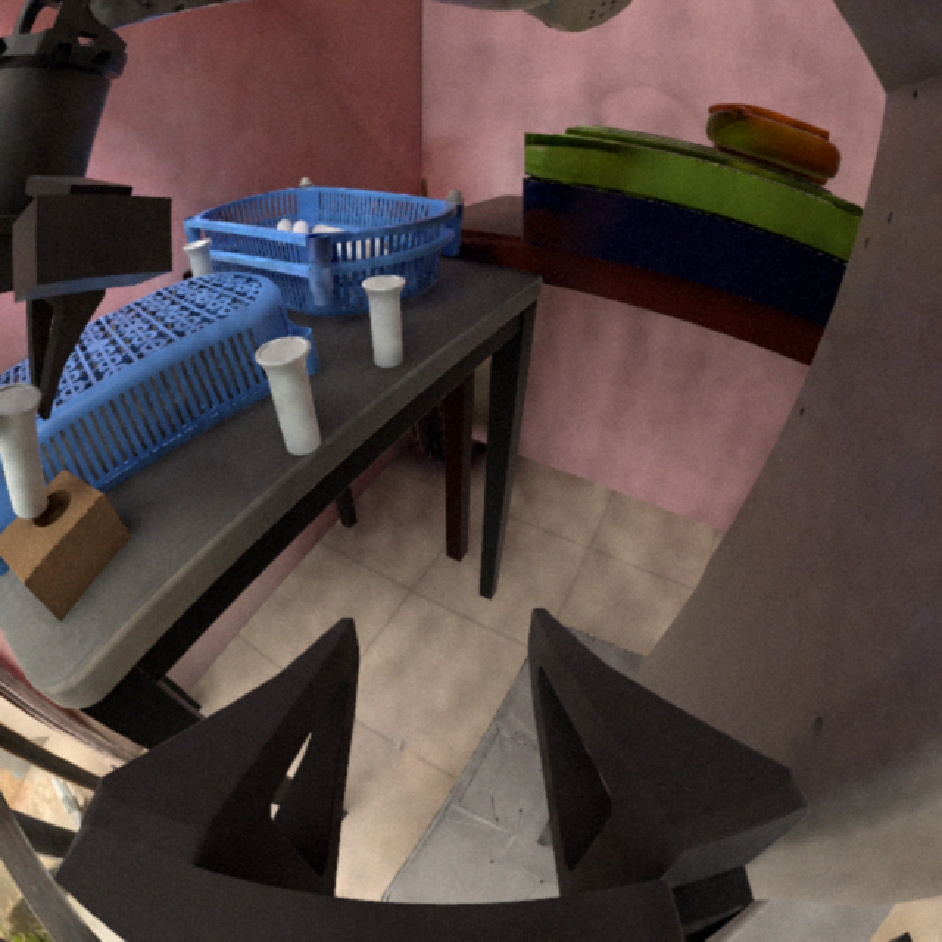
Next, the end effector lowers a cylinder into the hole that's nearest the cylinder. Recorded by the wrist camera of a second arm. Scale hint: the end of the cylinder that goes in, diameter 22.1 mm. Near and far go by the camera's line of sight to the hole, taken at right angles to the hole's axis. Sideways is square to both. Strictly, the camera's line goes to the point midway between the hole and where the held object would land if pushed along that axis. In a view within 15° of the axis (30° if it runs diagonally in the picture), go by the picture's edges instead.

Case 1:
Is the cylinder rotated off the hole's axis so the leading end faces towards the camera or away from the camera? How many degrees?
Away, 16 degrees

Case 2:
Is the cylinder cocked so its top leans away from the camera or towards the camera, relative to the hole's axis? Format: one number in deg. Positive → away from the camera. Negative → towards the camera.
-16

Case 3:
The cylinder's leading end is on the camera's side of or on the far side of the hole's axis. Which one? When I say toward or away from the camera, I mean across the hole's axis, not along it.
Far side

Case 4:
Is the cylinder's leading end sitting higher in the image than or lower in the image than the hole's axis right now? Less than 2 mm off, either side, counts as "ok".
Lower

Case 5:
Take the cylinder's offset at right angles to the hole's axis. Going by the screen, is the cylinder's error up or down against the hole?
The error is down on the screen.

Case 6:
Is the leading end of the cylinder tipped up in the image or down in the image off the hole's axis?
Down

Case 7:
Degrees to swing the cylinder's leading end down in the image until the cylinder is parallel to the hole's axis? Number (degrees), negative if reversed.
-19

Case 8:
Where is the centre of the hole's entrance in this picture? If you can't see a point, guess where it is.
(51, 507)

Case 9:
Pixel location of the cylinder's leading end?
(30, 505)

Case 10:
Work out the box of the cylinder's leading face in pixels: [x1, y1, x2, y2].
[13, 491, 47, 519]

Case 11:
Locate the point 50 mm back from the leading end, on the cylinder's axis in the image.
(16, 427)

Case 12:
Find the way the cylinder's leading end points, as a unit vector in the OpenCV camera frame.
[-0.40, 0.78, 0.48]

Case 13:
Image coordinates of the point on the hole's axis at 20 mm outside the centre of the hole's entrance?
(33, 480)

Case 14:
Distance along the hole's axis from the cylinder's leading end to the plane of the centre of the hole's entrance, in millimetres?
6.0 mm

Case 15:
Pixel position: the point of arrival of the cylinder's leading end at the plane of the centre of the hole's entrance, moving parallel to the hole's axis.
(36, 512)
